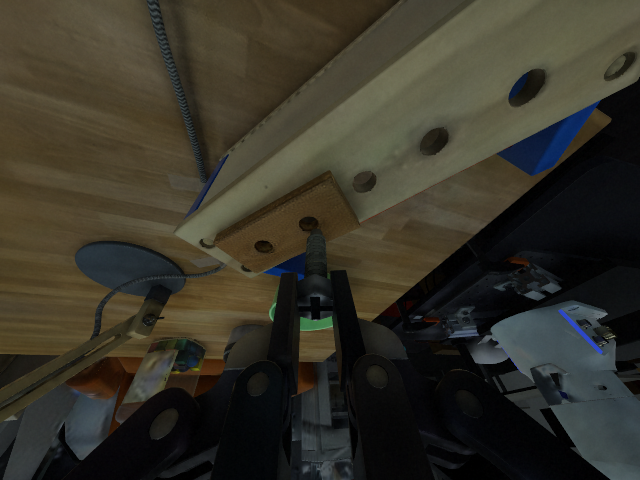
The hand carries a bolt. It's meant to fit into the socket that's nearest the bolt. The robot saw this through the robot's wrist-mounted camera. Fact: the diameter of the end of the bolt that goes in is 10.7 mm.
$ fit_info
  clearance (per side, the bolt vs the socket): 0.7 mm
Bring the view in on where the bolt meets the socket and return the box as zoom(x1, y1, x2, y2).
zoom(270, 190, 380, 300)
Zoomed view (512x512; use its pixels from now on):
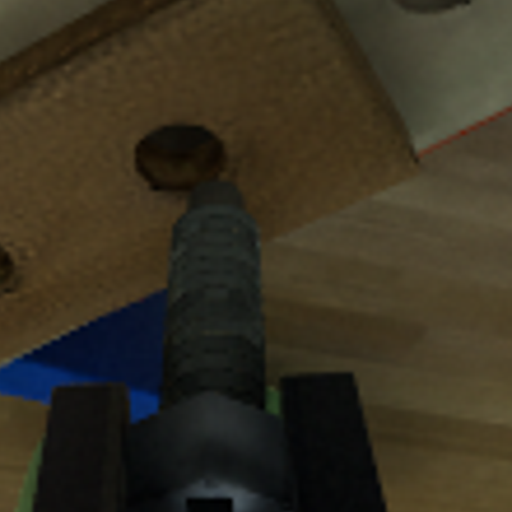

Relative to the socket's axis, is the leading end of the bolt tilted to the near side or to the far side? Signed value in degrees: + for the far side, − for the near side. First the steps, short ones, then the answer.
If it were straight, the bolt would be seen about 43° from end-on
It's seen about 37° from end-on
Its tail end leans 43 - 37 = 6° to the near side, so its leading end points to the far side
So: 6

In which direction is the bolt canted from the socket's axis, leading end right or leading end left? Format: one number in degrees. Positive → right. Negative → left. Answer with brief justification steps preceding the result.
Leading end at (215, 200)
30 mm back along its center line: (213, 373)
If it were straight, that would be at (231, 392)
The difference has a component of 16.3 px left
At about 9.45 px/mm, that's 16.3 / 9.45 = 1.7 mm
Its tail end leans asin(1.7 / 30) = 3° that way, so its leading end points right
So: 3

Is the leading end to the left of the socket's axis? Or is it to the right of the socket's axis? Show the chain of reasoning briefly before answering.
Leading end at (215, 200), socket at (180, 160)
Gap along the axis ≈ 7.9 mm
Pushed straight in, it lands at (212, 160)
Its miss has a component of 31.7 px right
Scale that way ≈ 7.44 px/mm
Offset = 31.7 / 7.44 = 4.3 mm
So: Right

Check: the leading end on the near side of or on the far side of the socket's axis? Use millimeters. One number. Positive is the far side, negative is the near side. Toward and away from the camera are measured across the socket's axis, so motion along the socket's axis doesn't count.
0.3
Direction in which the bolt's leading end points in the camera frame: [-0.01, -0.63, 0.78]
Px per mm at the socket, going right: 7.5
